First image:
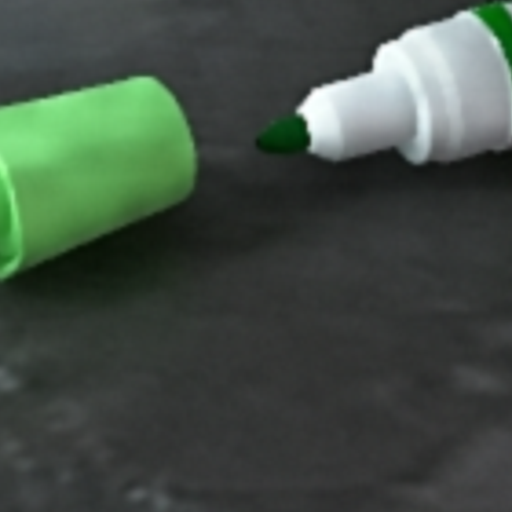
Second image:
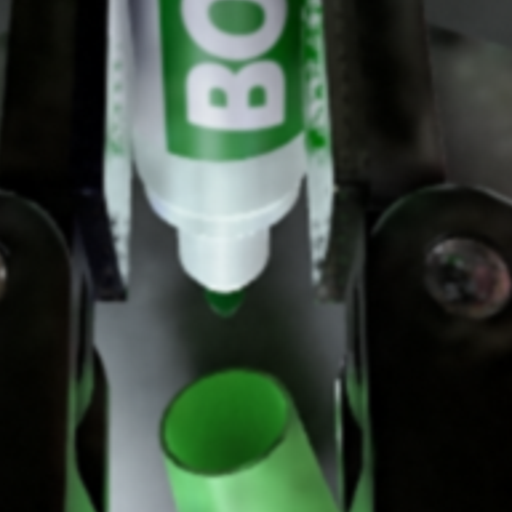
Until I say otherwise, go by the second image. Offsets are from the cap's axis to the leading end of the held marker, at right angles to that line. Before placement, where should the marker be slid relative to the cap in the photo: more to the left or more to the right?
It should be slid more to the left.
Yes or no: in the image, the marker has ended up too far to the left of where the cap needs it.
No
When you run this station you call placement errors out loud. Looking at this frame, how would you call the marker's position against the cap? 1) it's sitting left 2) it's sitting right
2
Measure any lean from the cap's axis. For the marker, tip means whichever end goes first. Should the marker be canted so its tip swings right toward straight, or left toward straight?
Right
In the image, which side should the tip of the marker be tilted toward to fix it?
Right
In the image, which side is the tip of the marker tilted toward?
Left
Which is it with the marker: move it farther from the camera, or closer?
Move it closer to the camera, 2 mm.
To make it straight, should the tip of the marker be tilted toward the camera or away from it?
The tip should be tilted 10° toward the camera.
